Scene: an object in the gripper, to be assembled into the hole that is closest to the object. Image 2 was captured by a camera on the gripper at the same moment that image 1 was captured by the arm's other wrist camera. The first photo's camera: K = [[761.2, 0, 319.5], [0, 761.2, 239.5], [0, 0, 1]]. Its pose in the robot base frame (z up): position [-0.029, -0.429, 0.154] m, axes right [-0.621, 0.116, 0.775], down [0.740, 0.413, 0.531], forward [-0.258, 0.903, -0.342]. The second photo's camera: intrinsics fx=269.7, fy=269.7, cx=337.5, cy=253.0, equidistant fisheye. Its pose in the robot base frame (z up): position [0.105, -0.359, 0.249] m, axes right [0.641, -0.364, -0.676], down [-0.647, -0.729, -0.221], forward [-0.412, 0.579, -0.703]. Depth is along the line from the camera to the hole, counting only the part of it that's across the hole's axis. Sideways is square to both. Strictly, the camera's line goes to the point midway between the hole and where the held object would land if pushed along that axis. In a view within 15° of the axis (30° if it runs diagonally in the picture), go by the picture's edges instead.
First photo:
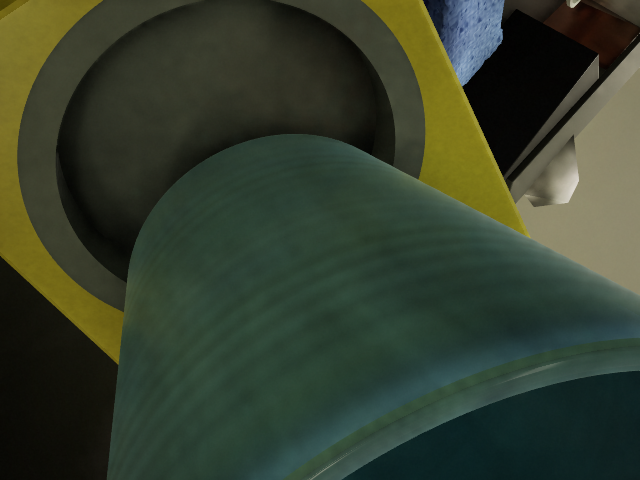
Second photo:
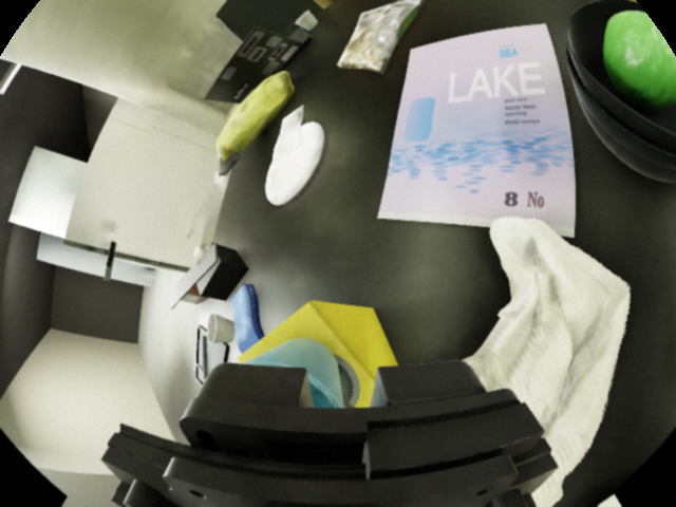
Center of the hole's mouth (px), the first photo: x=234, y=168
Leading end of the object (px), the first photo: x=277, y=271
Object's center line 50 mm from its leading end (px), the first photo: x=379, y=453
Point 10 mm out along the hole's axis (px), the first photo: x=245, y=196
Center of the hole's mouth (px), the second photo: x=317, y=389
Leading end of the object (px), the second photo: x=305, y=368
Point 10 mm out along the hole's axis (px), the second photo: x=316, y=393
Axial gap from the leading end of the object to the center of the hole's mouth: 3.0 mm
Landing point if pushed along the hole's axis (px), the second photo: x=305, y=367
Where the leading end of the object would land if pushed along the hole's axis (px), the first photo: x=274, y=262
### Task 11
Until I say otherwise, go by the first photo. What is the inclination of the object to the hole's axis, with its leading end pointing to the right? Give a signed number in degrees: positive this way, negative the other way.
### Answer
-5
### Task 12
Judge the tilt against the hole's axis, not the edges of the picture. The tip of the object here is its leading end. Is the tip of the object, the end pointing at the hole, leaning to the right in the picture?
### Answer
No
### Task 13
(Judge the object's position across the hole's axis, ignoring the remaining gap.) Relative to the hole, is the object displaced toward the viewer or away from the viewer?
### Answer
Away from the viewer
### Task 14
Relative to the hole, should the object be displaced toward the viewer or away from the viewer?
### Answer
Toward the viewer
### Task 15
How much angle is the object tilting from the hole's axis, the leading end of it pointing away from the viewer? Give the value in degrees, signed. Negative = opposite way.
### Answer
4
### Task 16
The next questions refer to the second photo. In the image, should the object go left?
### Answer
No
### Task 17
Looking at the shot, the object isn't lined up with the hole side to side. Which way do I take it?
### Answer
Right
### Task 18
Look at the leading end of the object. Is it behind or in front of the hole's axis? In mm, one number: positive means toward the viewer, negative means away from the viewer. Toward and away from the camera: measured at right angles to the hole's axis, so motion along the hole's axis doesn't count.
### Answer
14.4
